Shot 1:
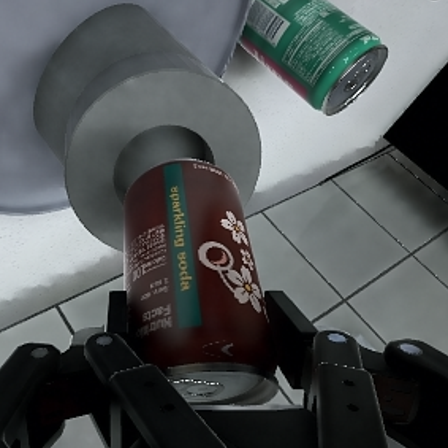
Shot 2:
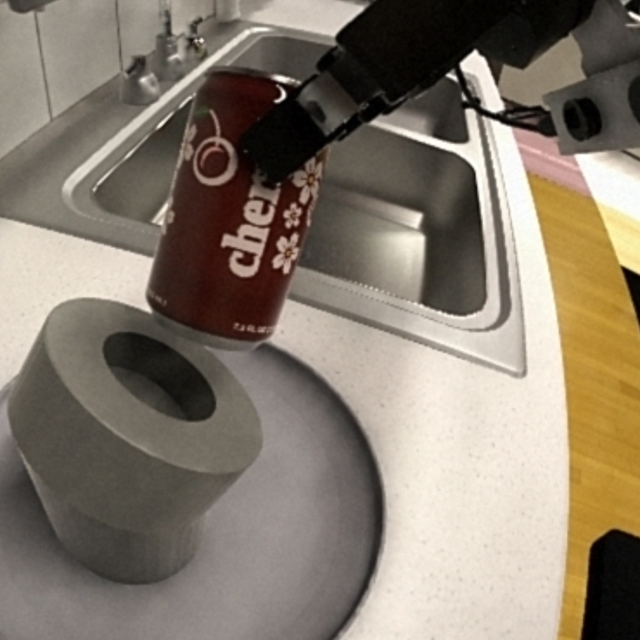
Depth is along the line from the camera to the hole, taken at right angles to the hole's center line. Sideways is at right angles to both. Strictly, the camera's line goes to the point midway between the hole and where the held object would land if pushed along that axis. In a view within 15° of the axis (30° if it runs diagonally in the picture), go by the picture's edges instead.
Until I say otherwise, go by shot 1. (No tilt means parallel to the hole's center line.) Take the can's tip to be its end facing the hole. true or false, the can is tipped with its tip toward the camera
true
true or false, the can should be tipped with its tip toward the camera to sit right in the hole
false
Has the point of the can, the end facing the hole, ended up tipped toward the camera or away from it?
Toward the camera
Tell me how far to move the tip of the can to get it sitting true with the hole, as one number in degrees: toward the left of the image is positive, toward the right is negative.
12.0°
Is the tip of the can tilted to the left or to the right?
The tip is tilted to the right.
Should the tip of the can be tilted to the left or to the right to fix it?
The tip should be tilted to the left.
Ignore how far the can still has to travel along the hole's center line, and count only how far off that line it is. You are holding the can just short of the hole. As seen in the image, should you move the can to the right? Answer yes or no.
No
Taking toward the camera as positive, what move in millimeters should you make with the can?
-3 mm
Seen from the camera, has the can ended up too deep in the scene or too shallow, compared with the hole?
Too shallow
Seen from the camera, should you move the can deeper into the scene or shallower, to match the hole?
Deeper
